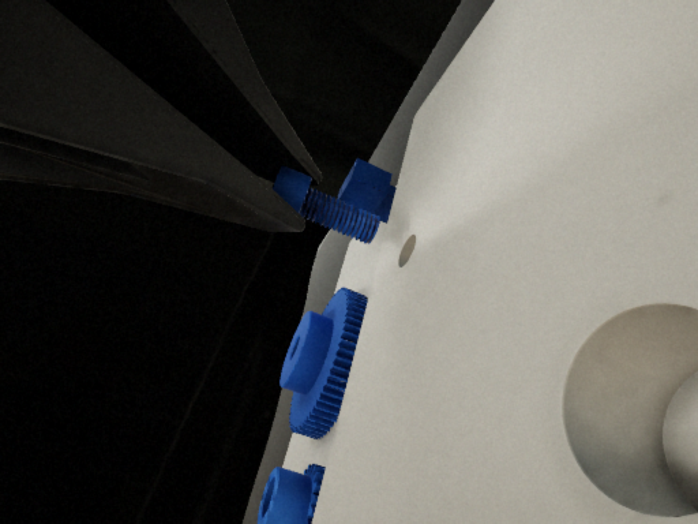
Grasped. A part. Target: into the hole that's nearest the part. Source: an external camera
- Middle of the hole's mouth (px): [406, 250]
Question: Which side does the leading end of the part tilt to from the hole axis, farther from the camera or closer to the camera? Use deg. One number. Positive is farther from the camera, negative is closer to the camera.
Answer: 0
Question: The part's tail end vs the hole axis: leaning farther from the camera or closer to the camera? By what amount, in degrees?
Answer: 0 degrees
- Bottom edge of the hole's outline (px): [399, 266]
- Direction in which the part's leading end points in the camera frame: [0.92, 0.35, 0.19]
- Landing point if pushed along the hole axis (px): [403, 243]
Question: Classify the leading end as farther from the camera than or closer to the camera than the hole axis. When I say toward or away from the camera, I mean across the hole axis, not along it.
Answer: Farther
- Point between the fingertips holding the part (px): [295, 206]
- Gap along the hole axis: 9.0 mm
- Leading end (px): [373, 230]
